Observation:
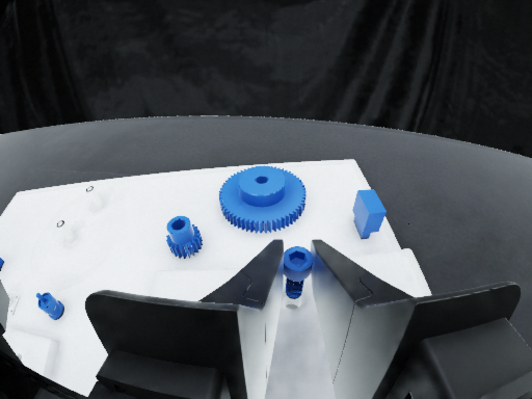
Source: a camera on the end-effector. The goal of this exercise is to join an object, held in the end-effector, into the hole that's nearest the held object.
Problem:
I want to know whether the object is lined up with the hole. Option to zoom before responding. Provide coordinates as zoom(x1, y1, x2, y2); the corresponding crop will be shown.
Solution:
zoom(240, 260, 350, 370)
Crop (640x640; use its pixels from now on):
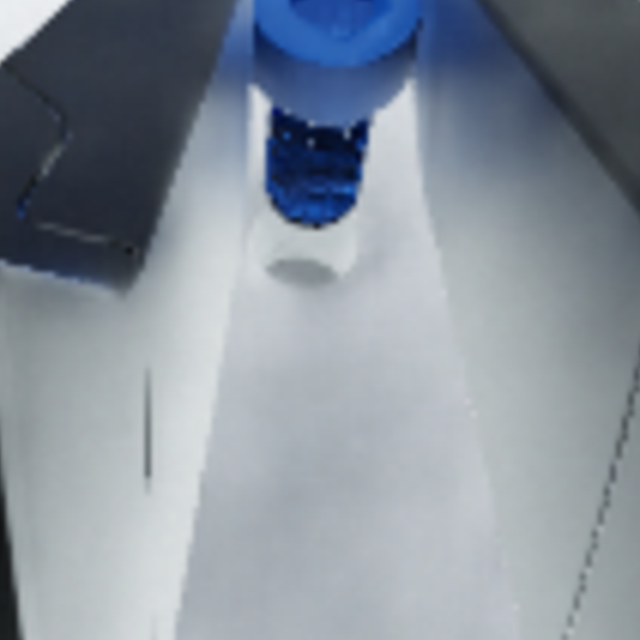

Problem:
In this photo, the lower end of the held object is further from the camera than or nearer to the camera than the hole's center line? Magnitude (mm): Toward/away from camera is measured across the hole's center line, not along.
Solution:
2.1 mm further

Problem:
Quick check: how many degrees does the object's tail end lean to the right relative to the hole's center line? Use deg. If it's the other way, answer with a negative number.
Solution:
0

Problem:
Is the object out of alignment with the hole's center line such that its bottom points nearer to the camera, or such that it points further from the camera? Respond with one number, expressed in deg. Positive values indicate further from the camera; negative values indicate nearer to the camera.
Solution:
-1

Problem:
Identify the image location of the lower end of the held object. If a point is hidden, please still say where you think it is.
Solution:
x=311, y=186

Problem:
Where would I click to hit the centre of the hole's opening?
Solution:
x=305, y=238

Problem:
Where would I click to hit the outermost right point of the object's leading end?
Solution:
x=360, y=191

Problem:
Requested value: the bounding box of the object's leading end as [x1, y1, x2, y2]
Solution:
[263, 145, 359, 228]

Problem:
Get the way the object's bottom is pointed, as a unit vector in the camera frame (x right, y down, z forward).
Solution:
[0.02, 0.75, 0.66]

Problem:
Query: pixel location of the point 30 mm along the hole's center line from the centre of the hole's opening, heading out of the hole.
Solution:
x=326, y=50

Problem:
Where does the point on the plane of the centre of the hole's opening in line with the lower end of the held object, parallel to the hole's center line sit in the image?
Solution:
x=307, y=216
